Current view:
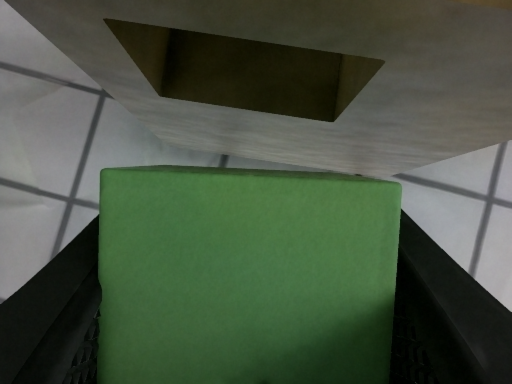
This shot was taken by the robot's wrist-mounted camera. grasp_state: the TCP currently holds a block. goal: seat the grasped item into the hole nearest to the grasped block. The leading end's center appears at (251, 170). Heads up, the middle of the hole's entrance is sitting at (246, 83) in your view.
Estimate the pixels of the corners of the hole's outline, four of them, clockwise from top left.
(101, 17), (388, 60), (333, 122), (159, 97)

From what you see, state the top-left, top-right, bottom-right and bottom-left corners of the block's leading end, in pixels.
(98, 167), (160, 164), (341, 172), (404, 182)

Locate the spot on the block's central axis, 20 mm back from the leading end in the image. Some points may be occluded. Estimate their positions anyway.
(245, 304)

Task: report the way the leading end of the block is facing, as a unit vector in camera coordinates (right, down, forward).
[0.05, -1.00, -0.07]

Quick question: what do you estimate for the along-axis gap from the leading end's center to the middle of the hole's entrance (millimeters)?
14

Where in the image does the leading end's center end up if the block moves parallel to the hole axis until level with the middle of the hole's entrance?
(264, 78)

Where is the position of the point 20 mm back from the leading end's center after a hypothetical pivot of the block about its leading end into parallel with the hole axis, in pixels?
(231, 307)

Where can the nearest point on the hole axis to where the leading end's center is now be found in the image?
(233, 170)

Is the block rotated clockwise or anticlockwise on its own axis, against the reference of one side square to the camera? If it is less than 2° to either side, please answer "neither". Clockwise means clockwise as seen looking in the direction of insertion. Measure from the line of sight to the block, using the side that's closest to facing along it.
neither

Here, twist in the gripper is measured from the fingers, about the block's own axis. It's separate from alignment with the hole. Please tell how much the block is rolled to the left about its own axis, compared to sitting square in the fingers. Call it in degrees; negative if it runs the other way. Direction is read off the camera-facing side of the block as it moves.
+1

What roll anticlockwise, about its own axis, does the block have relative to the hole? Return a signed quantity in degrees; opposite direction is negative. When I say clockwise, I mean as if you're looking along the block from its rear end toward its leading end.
-1

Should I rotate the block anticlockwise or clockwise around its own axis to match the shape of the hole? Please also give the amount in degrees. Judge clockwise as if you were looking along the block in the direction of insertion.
1° anticlockwise

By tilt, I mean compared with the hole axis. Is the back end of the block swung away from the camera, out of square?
Yes

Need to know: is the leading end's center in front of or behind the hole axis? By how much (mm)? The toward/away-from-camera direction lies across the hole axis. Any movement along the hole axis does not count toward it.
4 mm in front

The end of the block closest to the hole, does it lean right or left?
It leans left.

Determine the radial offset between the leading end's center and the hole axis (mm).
5
